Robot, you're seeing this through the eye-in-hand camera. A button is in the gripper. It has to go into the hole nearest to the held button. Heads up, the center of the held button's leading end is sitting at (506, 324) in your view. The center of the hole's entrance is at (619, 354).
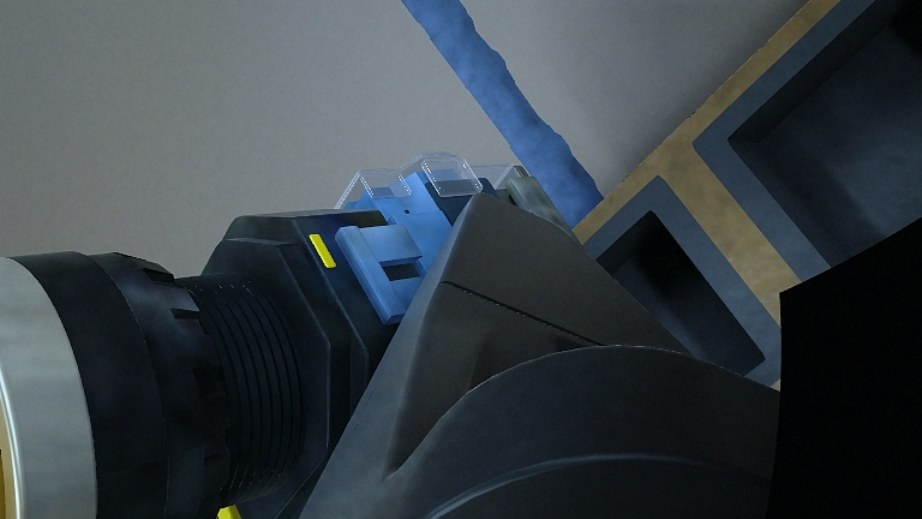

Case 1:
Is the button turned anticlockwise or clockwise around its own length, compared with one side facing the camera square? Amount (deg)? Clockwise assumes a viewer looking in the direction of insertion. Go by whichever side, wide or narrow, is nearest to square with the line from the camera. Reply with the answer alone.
27.5 degrees anticlockwise
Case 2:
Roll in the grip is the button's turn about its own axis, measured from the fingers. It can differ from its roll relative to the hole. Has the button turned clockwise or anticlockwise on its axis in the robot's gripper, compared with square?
Clockwise
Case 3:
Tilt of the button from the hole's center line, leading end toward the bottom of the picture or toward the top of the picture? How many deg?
0.4 degrees up
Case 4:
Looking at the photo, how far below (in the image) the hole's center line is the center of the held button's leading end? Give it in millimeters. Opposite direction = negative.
-7.4
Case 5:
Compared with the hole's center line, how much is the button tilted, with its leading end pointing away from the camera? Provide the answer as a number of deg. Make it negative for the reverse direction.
-9.9
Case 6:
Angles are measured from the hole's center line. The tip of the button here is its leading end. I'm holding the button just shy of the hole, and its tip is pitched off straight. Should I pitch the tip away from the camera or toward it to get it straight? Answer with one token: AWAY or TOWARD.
AWAY
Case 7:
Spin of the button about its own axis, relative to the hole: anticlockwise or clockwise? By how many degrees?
0.9 degrees anticlockwise
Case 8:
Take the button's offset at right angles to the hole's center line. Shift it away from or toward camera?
Away
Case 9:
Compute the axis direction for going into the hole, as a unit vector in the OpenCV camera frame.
[0.60, -0.05, 0.80]
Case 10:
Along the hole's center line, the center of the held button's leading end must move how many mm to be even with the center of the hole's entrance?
32.6 mm
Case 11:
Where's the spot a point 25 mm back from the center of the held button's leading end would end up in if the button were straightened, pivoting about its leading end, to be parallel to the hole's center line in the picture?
(371, 350)
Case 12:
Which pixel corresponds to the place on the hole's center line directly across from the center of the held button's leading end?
(496, 388)
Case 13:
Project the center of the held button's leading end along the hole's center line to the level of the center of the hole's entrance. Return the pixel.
(628, 301)
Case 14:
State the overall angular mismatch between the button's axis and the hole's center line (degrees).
9.9
